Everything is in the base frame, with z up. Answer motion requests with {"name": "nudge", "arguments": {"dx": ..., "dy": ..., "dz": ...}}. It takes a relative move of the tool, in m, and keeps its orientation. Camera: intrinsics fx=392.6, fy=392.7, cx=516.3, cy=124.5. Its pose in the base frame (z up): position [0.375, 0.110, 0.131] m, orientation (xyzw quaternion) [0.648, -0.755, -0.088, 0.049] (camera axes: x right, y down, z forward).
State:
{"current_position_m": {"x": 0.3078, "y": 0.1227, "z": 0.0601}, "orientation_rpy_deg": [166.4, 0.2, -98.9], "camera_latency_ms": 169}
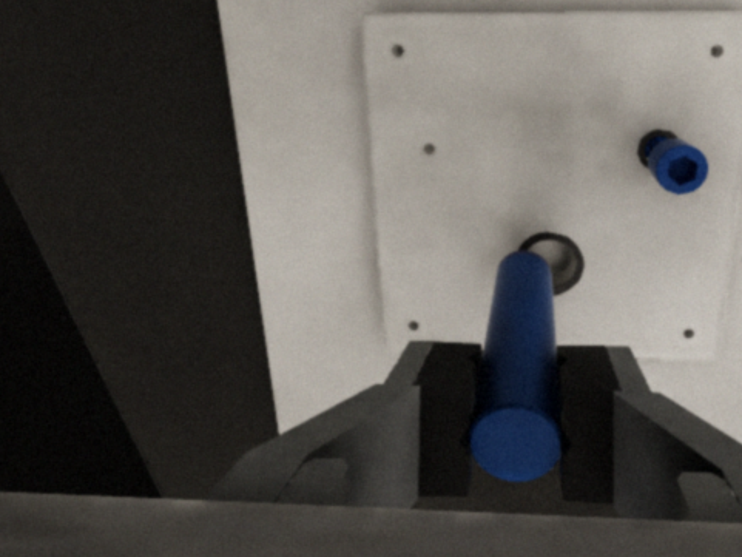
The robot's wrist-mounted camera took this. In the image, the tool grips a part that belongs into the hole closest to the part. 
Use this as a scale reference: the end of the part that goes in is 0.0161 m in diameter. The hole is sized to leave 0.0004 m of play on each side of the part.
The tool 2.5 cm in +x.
{"name": "nudge", "arguments": {"dx": 0.0250, "dy": 0.0000, "dz": 0.0000}}
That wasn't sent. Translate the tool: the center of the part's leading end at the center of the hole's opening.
{"name": "nudge", "arguments": {"dx": -0.0037, "dy": -0.0073, "dz": -0.0098}}
